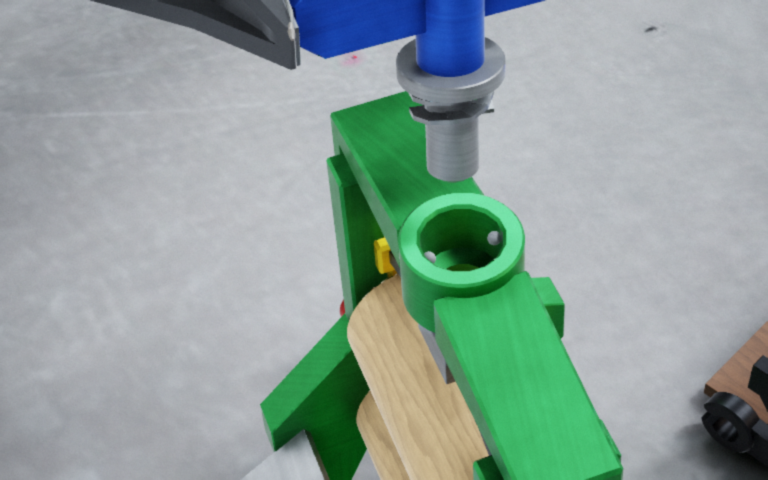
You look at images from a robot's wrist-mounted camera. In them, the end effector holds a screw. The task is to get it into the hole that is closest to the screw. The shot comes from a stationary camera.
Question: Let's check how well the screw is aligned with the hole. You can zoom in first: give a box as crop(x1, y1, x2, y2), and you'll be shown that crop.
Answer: crop(300, 0, 700, 400)
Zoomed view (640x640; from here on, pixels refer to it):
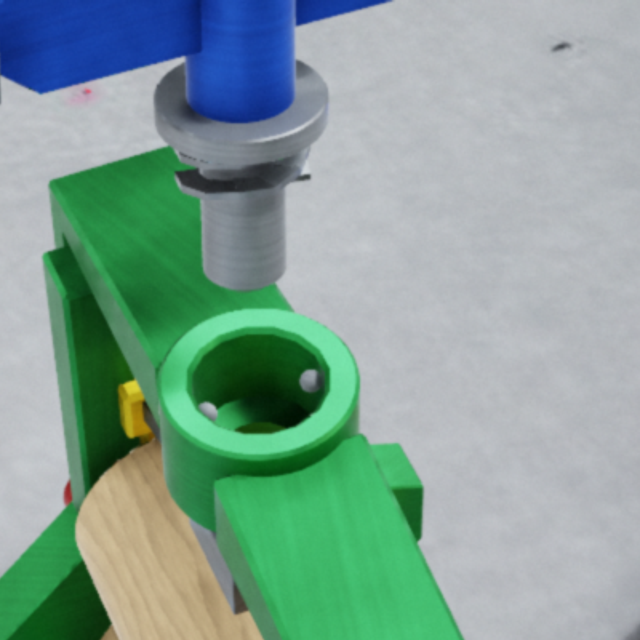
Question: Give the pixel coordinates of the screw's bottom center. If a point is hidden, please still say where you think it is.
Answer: (244, 274)
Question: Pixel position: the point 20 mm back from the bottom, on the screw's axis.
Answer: (242, 157)
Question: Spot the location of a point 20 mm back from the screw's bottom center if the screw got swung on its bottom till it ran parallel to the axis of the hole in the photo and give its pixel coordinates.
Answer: (240, 174)
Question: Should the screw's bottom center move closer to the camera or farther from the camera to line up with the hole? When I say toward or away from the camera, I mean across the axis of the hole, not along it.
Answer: Closer
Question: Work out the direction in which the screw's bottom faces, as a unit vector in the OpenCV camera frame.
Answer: [0.04, 0.79, 0.62]
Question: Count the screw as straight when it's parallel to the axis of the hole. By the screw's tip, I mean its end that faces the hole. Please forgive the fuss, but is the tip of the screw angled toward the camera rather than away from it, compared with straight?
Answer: Yes
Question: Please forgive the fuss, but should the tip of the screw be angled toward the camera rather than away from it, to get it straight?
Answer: No
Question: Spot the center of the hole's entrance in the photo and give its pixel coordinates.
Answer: (258, 379)
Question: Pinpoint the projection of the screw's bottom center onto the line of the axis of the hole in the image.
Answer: (255, 296)
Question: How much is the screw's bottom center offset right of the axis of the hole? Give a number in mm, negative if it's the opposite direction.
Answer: -1.4
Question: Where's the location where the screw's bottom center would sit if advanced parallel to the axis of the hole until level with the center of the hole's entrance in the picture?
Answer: (248, 357)
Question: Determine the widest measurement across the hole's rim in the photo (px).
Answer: 136
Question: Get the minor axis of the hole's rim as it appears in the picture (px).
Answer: 102
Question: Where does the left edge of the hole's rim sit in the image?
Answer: (190, 382)
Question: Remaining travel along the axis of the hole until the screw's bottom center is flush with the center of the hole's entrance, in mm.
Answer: 18.0 mm
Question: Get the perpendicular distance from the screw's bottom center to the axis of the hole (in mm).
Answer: 4.8
